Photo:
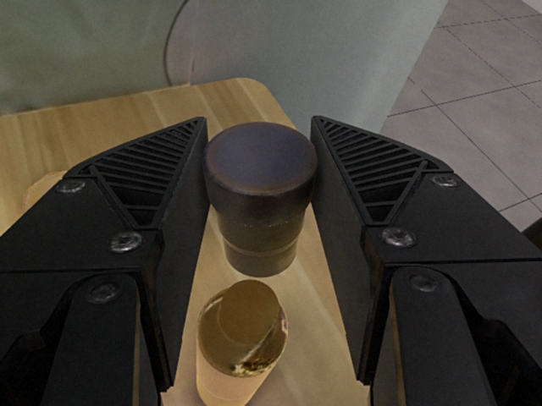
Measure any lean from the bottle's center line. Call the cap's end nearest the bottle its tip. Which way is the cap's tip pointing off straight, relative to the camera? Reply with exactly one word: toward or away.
toward
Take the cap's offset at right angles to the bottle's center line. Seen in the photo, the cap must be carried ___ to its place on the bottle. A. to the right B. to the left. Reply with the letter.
A
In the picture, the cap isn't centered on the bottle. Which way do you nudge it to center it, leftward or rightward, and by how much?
Rightward, 3.0 mm
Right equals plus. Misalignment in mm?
-3.0 mm
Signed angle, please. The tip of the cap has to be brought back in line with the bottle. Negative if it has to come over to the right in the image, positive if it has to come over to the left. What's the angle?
10°
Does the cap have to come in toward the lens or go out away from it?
in
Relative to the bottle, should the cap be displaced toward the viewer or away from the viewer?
Toward the viewer
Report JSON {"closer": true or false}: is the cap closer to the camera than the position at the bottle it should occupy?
{"closer": false}
